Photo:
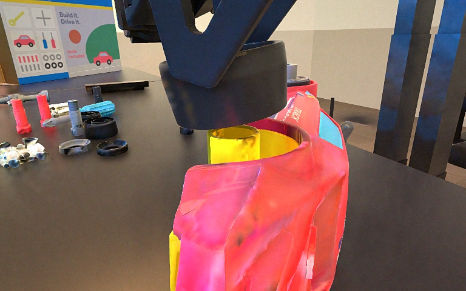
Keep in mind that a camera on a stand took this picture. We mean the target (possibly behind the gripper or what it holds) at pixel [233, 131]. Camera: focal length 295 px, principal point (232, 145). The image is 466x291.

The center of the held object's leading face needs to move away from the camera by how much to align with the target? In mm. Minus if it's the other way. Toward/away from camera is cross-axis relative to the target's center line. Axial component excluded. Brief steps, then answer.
Leading end at (231, 110), target at (233, 131)
Gap along the axis ≈ 5.9 mm
Pushed straight on, it lands at (231, 124)
Its miss has a component of 6.4 px farther from the camera
Scale that way ≈ 0.75 px/mm
Offset = 6.4 / 0.75 = 8.5 mm
Answer: -8.5
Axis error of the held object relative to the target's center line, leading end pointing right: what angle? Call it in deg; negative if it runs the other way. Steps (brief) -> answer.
Leading end at (231, 110)
10 mm back along its center line: (226, 85)
If it were straight, that would be at (230, 85)
The difference has a component of 4.0 px left
At about 2.58 px/mm, that's 4.0 / 2.58 = 1.6 mm
Its rear end leans asin(1.6 / 10) = 9° that way, so its leading end points right
Answer: 9
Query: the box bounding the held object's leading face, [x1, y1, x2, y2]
[176, 95, 287, 130]
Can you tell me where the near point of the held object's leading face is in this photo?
(231, 127)
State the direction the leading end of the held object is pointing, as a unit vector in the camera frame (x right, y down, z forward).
[0.17, 0.92, 0.36]
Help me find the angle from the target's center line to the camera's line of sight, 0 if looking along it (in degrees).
72 degrees
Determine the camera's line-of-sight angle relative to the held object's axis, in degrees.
76 degrees
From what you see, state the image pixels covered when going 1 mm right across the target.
2.6
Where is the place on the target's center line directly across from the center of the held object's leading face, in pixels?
(233, 116)
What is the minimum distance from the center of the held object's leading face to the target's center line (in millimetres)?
8.6 mm
